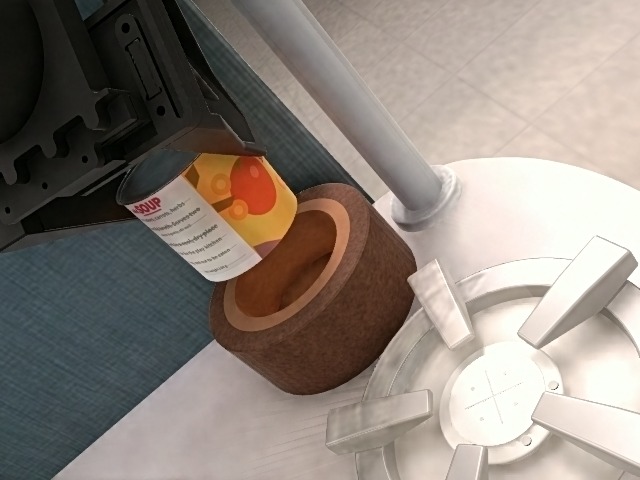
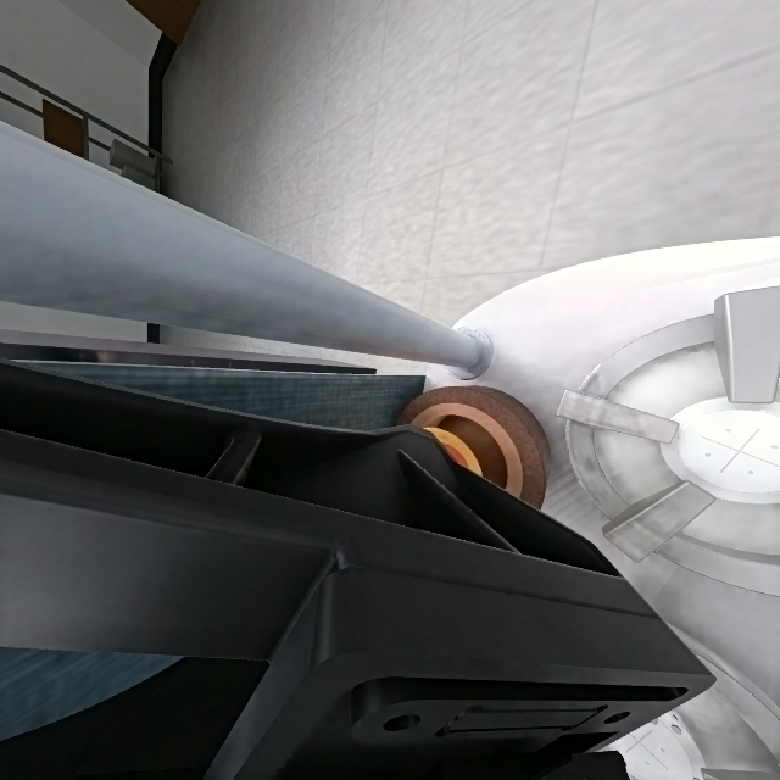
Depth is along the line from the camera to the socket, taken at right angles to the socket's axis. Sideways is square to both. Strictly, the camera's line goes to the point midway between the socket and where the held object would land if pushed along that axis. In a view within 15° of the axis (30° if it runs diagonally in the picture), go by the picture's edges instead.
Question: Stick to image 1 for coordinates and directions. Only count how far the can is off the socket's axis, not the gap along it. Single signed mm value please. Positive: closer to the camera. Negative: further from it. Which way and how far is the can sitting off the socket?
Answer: -3
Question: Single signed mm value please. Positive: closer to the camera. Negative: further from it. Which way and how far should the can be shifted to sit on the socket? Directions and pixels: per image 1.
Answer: 3
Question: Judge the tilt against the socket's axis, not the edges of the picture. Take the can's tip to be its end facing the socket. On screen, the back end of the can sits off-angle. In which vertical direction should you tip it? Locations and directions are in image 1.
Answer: Down
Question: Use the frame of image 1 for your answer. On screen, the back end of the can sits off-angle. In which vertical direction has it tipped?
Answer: Up
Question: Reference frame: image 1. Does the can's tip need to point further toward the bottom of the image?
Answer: No
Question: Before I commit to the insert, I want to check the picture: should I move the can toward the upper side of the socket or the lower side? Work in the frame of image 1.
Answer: Move it toward the upper side in the picture.
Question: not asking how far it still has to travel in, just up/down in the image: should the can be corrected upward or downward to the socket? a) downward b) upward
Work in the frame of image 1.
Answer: b
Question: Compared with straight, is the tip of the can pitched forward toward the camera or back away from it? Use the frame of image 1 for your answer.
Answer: The tip is pitched forward toward the camera.
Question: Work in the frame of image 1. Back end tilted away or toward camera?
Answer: away
